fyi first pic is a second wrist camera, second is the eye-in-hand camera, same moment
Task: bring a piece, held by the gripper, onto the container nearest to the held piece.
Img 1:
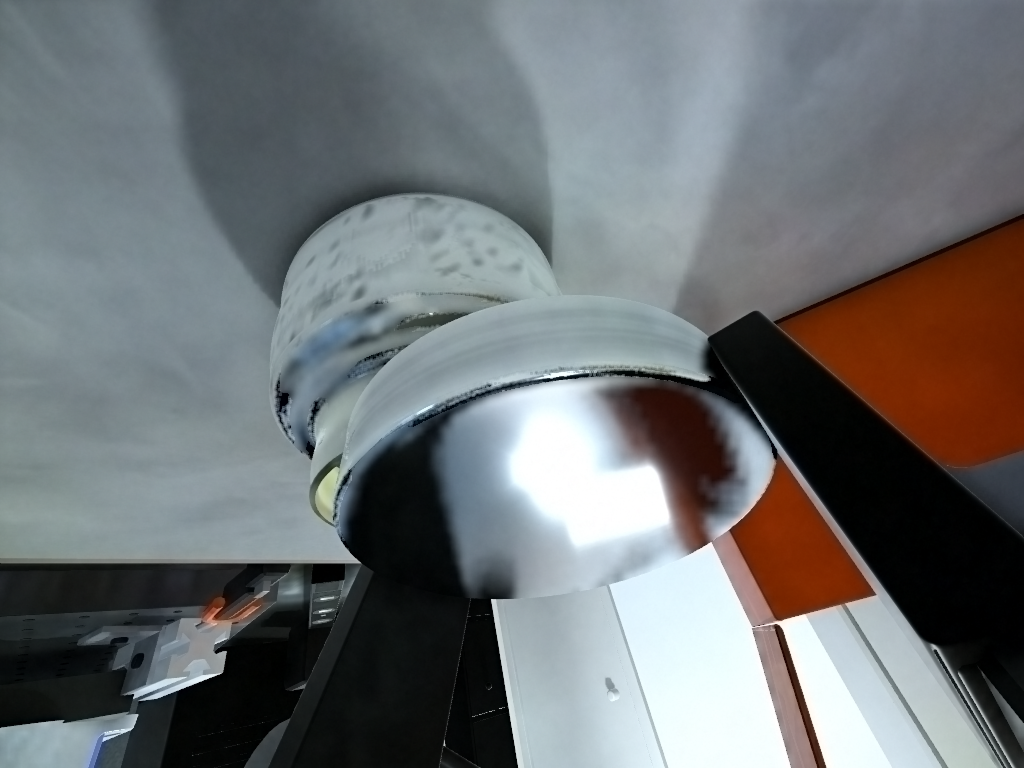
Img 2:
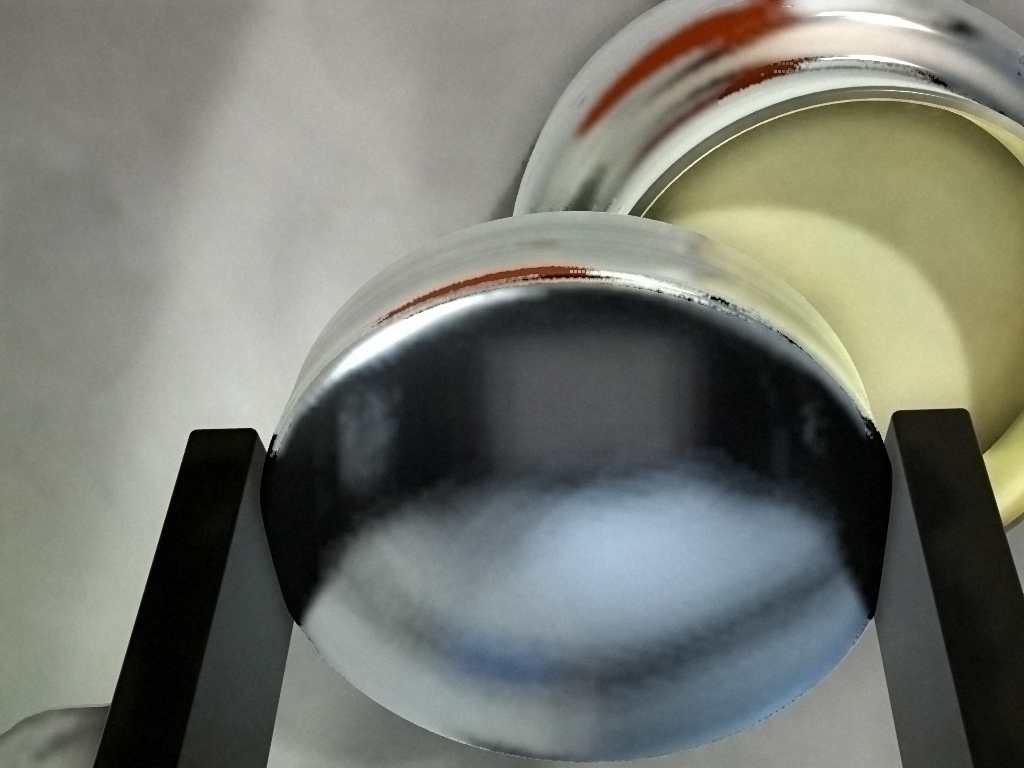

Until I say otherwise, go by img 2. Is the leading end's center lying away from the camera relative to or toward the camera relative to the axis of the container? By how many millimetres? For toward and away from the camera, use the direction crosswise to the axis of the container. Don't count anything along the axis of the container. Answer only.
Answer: Away, 2.7 mm
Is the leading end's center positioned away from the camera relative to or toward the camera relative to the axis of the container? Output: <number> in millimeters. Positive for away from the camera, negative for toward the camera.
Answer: 2.7
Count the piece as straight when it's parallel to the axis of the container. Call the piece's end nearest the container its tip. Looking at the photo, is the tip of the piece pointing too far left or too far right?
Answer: It's pointing too far right.
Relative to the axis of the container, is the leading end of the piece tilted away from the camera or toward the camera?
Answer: Toward
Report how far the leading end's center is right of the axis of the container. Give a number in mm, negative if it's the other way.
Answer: -31.6
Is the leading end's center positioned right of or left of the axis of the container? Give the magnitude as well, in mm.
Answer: Left, 31.6 mm
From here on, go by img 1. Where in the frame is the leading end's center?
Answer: (544, 454)
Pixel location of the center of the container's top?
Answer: (452, 492)
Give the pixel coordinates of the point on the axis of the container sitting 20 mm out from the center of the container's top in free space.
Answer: (464, 586)
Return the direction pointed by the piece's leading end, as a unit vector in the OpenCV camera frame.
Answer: [-0.10, -0.70, 0.71]
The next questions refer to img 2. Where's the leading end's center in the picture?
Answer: (574, 479)
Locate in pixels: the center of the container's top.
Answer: (847, 361)
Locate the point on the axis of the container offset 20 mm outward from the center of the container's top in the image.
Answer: (895, 437)
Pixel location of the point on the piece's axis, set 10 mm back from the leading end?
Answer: (572, 539)
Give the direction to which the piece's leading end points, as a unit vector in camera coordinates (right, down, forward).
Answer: [0.07, -0.53, 0.84]
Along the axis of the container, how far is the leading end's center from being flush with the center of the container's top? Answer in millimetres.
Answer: 7.8 mm
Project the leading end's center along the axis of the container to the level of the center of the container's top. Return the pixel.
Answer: (575, 448)
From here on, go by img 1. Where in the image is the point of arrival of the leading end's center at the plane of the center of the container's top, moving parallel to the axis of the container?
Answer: (533, 416)
